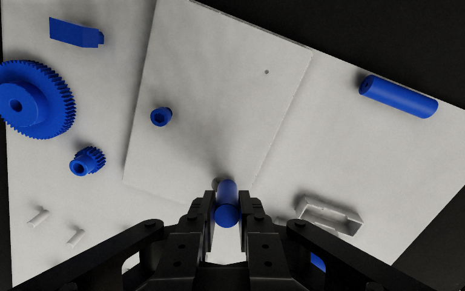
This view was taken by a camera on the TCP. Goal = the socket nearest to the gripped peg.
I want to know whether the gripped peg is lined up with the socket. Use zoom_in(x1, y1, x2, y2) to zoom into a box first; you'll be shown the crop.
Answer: zoom_in(170, 150, 270, 250)
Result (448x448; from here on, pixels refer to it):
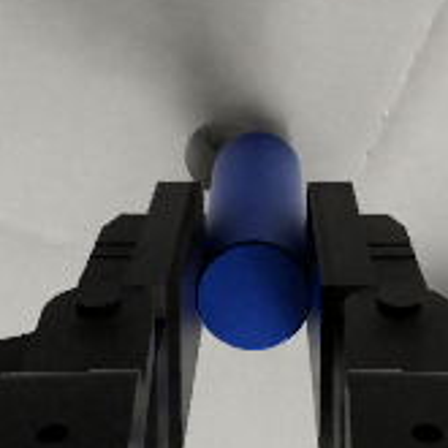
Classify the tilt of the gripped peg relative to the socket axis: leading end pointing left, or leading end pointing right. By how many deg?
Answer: left, 2.2°
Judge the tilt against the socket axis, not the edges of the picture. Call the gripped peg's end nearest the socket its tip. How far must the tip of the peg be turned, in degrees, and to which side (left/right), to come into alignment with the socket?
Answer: 2.2 degrees, right
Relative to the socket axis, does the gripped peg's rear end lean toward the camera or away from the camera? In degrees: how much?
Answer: toward, 13.8°
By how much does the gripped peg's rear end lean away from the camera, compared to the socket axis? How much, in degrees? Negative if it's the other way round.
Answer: -13.8
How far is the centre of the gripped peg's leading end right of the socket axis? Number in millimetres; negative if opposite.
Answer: 5.5
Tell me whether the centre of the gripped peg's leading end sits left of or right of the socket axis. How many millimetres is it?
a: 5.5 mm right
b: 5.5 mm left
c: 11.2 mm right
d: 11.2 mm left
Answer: a
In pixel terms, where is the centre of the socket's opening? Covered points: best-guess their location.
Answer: (229, 159)
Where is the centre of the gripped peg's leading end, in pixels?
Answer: (257, 173)
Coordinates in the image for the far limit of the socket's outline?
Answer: (222, 196)
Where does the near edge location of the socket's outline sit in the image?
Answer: (236, 120)
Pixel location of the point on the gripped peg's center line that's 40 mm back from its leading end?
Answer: (254, 268)
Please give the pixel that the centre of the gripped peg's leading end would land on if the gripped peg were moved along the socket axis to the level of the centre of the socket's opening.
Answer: (258, 162)
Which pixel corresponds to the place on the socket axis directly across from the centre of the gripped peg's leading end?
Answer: (227, 169)
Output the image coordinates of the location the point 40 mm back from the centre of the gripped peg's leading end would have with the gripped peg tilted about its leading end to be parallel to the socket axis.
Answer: (233, 323)
